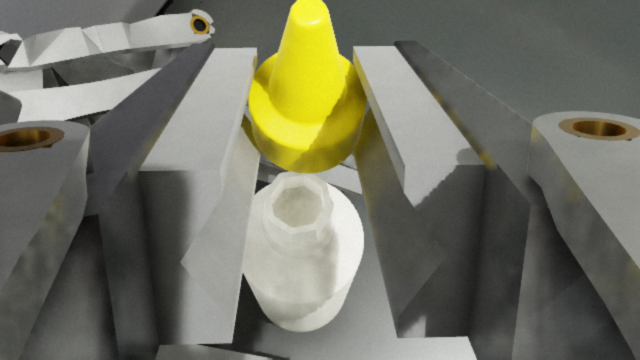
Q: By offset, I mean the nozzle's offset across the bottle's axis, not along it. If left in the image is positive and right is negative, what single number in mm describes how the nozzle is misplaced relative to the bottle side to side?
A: -2.0 mm
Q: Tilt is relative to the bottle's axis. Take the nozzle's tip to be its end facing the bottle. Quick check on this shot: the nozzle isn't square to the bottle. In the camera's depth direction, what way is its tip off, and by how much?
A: Toward the camera, 5°
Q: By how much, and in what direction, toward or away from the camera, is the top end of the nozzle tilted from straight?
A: 5° away from the camera
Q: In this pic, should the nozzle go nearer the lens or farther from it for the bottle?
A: Nearer
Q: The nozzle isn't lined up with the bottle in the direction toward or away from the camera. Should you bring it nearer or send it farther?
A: Nearer
